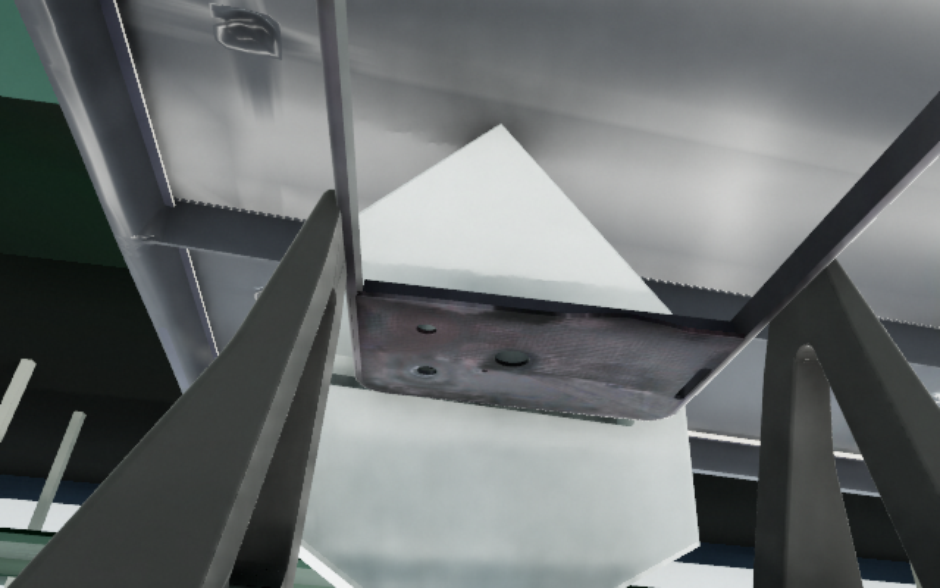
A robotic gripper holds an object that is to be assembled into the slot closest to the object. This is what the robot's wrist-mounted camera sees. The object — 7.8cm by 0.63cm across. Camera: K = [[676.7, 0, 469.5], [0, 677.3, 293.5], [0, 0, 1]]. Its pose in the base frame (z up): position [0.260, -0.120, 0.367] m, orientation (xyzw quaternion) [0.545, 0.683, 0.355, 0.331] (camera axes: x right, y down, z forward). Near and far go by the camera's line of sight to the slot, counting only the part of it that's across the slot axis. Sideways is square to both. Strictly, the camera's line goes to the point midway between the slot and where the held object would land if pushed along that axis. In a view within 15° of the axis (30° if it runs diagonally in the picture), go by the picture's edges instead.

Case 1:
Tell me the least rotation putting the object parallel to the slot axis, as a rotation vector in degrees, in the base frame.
[0, -1, -5]

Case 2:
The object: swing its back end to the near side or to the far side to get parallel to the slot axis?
far side

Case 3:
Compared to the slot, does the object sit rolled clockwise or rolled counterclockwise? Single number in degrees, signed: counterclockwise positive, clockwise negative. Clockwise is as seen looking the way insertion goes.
0

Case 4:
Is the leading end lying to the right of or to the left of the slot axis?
right

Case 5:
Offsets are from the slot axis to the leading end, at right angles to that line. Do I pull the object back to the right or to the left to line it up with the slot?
left

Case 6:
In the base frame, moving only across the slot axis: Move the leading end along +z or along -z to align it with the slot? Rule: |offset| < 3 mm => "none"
none

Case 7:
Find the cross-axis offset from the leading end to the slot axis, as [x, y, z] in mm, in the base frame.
[0.0, -6.9, -2.3]

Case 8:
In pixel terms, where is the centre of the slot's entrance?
(484, 391)

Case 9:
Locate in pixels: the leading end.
(514, 397)

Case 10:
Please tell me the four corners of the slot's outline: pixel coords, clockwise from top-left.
(328, 353), (633, 397), (635, 427), (322, 383)

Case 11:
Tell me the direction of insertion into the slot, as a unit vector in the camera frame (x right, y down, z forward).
[-0.19, 0.51, 0.84]

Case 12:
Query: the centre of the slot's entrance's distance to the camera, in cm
17.3 cm

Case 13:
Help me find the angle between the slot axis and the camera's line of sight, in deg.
26°

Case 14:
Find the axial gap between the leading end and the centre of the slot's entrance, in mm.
3.9 mm

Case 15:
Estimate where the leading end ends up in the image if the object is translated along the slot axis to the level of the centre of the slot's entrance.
(510, 403)

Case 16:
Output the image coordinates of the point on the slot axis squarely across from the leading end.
(487, 384)
